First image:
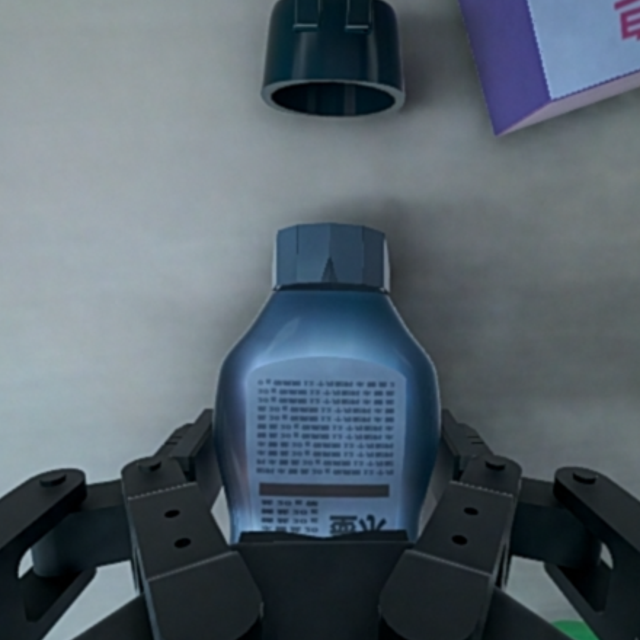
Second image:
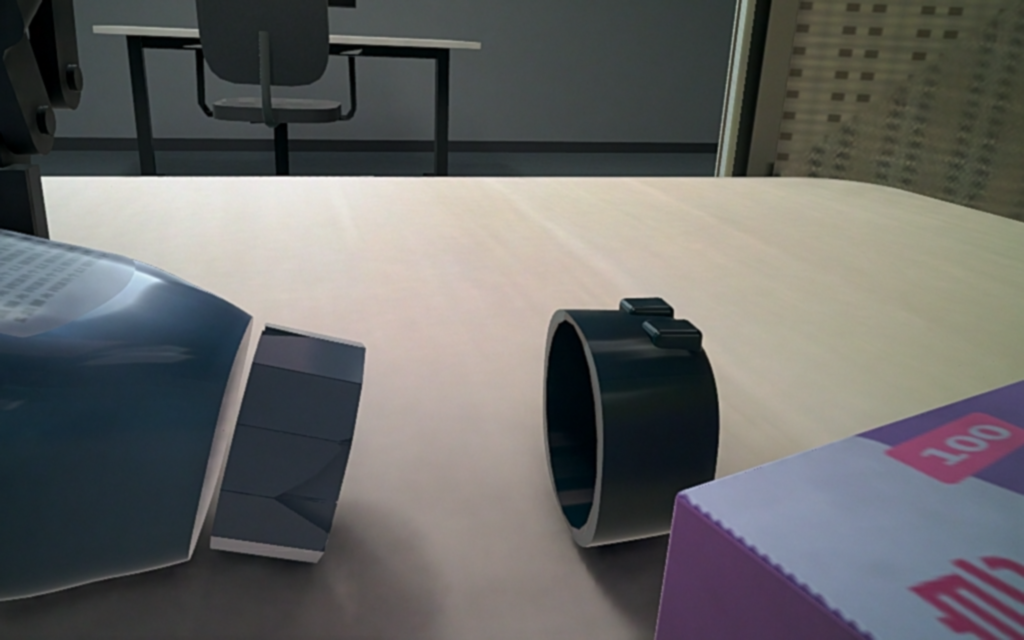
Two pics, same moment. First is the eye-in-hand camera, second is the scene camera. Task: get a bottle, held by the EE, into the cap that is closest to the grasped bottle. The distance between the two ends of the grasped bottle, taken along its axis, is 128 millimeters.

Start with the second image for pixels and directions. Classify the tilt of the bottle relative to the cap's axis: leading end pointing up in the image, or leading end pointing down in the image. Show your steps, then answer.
Leading end at (341, 449)
30 mm back along its center line: (144, 413)
If it were straight, that would be at (142, 460)
The difference has a component of 47.4 px up in the image
At about 6.6 px/mm, that's 47.4 / 6.6 = 7.2 mm
Its back end leans asin(7.2 / 30) = 14° that way, so its leading end points down in the image
Answer: down
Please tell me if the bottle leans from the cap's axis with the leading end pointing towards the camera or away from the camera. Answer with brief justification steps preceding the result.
If it were straight, the bottle would be seen about 92° from end-on
It's seen about 85° from end-on
Its back end leans 92 - 85 = 7° towards the camera, so its leading end points away from the camera
Answer: away
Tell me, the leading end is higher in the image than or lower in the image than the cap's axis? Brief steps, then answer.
Leading end at (341, 449), cap at (568, 423)
Gap along the axis ≈ 37.4 mm
Pushed straight in, it lands at (567, 436)
Its miss has a component of 13.0 px down in the image
Scale that way ≈ 6.0 px/mm
Offset = 13.0 / 6.0 = 2.2 mm
Answer: lower
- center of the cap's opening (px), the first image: (333, 101)
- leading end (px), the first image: (331, 238)
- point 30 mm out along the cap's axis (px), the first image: (332, 213)
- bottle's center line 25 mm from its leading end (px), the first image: (329, 321)
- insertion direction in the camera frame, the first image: [0.02, -0.97, -0.24]
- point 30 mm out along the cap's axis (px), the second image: (387, 433)
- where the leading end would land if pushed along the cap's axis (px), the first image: (332, 103)
